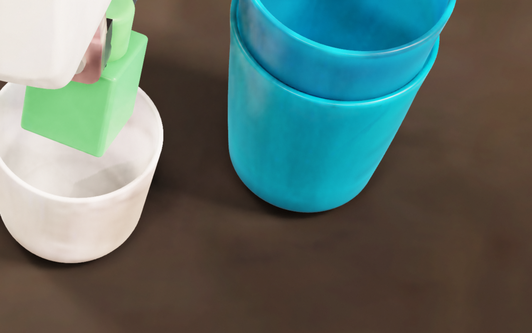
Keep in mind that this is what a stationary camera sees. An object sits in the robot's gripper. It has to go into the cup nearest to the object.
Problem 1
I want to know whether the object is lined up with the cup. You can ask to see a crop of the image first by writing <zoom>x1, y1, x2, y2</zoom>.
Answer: <zoom>0, 40, 240, 280</zoom>
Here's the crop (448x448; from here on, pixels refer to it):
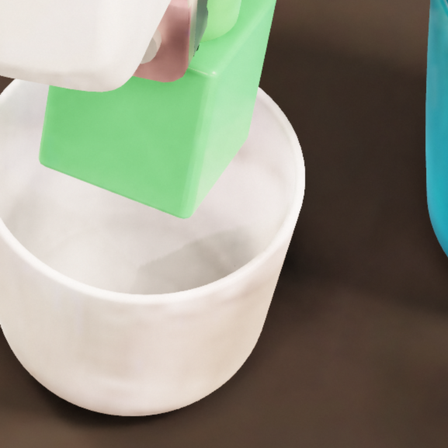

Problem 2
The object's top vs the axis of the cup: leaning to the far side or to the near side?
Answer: far side

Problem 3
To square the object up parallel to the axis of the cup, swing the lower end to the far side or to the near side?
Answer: far side

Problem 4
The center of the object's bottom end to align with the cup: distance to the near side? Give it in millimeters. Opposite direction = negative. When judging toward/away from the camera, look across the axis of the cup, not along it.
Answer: -0.2

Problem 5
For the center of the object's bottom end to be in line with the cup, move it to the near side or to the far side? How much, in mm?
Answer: far side, 0.2 mm

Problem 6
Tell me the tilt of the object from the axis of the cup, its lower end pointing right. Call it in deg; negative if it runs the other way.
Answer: -5

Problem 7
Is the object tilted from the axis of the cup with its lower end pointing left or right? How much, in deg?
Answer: left, 5°

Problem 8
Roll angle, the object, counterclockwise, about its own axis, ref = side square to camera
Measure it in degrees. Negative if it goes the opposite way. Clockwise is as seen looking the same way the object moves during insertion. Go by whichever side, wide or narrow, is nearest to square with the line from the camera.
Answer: -17
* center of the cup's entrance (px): (141, 166)
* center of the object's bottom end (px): (144, 151)
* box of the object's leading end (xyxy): [33, 81, 250, 225]
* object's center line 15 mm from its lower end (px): (155, 89)
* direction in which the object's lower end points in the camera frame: [-0.21, 0.76, 0.61]
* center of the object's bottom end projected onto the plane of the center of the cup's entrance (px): (143, 167)
